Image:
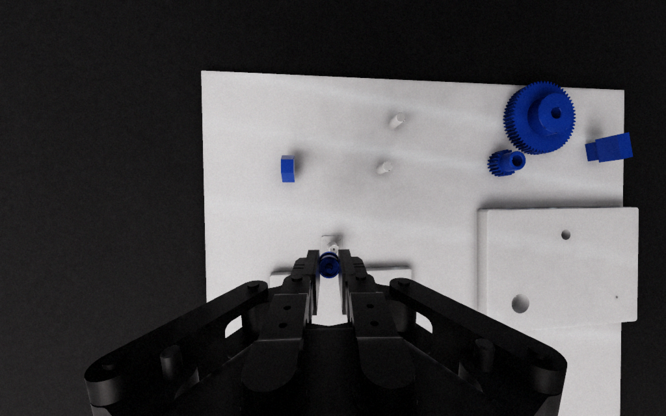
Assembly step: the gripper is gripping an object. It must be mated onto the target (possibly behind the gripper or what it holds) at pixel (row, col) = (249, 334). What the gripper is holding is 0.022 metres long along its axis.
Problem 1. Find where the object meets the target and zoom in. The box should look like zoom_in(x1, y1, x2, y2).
zoom_in(270, 220, 370, 320)
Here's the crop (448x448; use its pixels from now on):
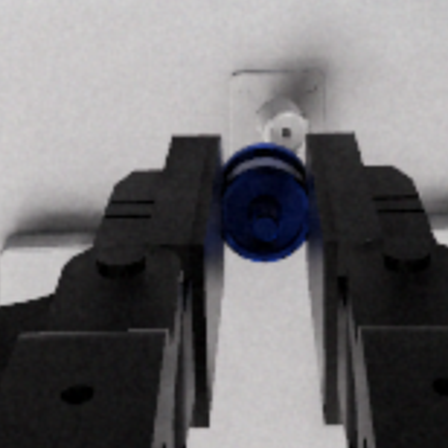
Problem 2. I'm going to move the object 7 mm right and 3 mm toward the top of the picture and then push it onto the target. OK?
Not yet. Swing the object's rear end 5.6° right, pivoting on its leading end. Then make that move, and guide it straight on.
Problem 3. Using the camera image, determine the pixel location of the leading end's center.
(264, 190)
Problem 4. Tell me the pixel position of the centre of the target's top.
(288, 134)
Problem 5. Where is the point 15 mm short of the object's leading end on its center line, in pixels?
(264, 215)
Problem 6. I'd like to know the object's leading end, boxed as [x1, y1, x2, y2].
[215, 141, 312, 238]
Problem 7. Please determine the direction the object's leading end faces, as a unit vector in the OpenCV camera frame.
[-0.02, -0.01, 1.00]
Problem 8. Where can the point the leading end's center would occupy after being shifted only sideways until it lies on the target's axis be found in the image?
(311, 170)
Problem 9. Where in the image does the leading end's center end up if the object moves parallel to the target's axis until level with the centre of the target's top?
(247, 151)
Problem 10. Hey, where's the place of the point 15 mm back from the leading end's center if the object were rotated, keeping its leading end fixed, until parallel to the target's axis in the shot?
(275, 216)
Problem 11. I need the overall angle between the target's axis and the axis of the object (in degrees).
5.7
